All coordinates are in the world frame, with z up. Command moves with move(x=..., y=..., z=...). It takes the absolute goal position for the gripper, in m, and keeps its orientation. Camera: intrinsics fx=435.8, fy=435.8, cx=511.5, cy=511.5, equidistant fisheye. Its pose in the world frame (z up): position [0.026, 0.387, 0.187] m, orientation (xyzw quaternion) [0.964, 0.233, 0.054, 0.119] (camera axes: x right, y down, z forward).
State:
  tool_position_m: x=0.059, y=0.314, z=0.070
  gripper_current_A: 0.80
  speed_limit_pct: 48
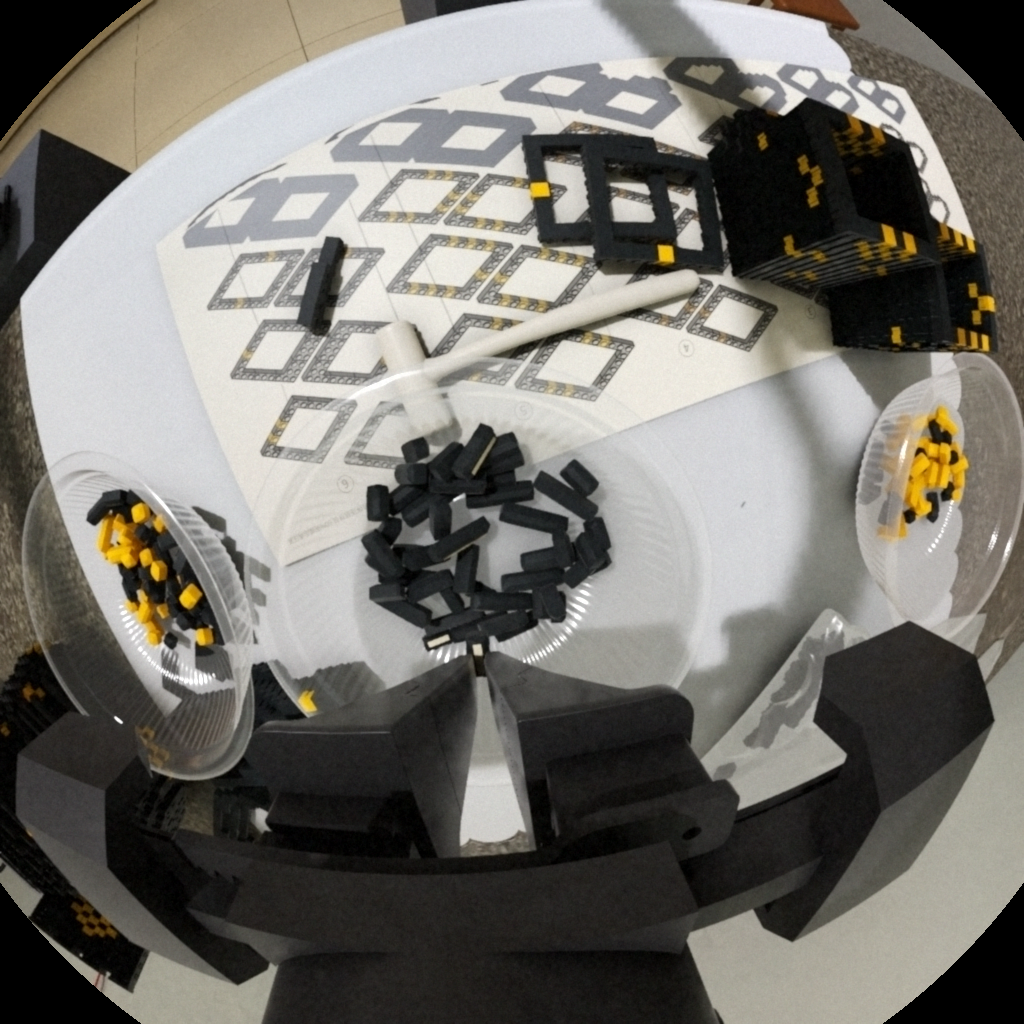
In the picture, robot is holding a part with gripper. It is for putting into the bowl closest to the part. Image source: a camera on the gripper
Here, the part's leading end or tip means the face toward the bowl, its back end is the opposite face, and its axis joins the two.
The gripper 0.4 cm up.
move(x=0.059, y=0.314, z=0.074)

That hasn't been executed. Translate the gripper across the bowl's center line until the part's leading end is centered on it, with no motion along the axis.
move(x=0.055, y=0.320, z=0.070)
